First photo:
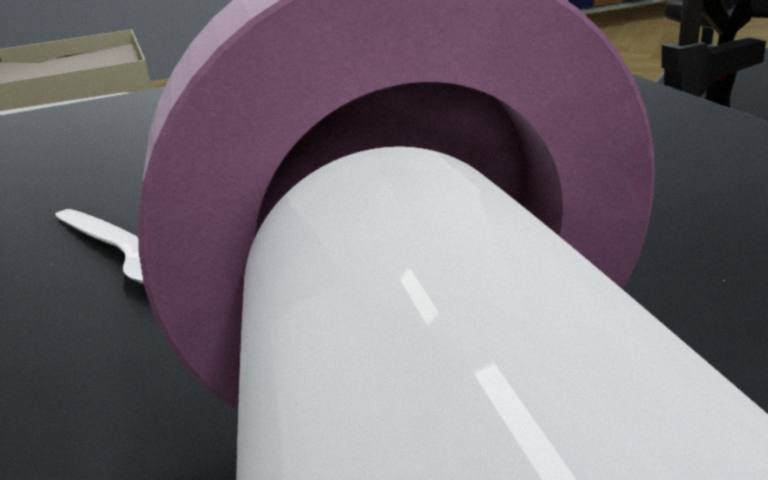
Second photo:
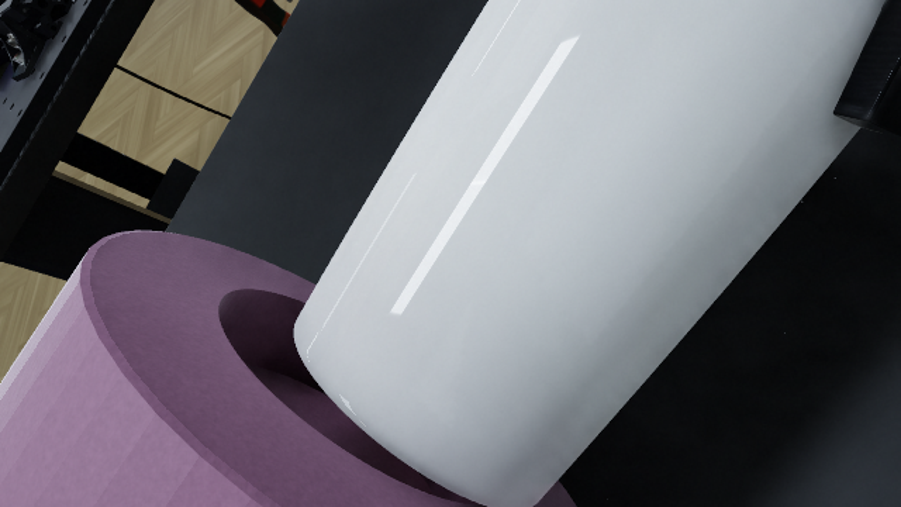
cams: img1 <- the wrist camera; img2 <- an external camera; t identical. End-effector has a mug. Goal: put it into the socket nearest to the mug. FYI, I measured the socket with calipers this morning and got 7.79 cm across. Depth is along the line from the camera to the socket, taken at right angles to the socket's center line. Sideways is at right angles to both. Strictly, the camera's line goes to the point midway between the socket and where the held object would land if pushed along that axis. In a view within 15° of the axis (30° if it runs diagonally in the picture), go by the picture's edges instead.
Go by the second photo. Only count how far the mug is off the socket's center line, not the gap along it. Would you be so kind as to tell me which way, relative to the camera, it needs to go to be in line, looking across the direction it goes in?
Toward the camera

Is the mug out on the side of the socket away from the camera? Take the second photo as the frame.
Yes

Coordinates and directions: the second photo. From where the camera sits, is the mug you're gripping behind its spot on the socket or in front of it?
Behind

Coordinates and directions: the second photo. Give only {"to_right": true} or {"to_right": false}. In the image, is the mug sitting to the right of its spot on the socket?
{"to_right": true}

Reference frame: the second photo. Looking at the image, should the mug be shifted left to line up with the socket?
Yes
